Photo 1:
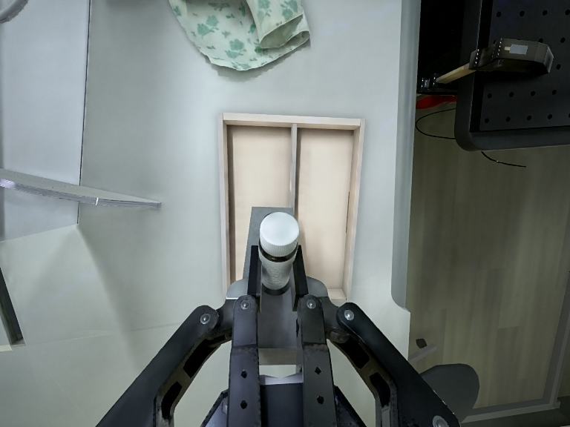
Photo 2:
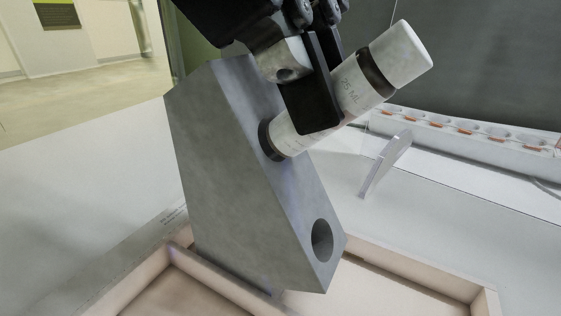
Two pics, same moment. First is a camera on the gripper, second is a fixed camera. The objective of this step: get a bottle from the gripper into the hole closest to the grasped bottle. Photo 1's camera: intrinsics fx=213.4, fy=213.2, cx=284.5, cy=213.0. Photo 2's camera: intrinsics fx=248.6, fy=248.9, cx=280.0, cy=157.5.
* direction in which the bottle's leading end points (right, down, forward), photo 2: [-0.64, 0.42, 0.64]
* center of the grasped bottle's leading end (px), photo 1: (274, 275)

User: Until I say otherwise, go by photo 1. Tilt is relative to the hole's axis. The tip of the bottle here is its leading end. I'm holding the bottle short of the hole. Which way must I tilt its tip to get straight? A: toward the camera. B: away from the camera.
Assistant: A

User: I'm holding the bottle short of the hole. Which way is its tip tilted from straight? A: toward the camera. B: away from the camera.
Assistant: B
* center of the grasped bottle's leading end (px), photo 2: (281, 140)
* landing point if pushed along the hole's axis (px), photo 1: (274, 278)
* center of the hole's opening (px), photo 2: (274, 139)
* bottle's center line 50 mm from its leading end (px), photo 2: (354, 87)
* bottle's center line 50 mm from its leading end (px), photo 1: (277, 250)

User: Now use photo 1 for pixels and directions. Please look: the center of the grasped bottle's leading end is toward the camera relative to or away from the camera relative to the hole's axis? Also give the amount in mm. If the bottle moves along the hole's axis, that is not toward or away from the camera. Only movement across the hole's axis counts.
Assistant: away, 2 mm

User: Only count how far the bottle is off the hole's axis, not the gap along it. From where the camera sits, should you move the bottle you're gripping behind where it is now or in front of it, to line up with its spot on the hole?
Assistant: In front
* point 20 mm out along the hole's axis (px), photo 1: (276, 266)
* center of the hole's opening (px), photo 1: (275, 280)
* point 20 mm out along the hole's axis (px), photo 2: (302, 128)
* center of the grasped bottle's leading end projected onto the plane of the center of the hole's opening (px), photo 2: (276, 142)

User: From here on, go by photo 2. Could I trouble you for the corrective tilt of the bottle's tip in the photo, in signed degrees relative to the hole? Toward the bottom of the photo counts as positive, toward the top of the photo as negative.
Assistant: -13°
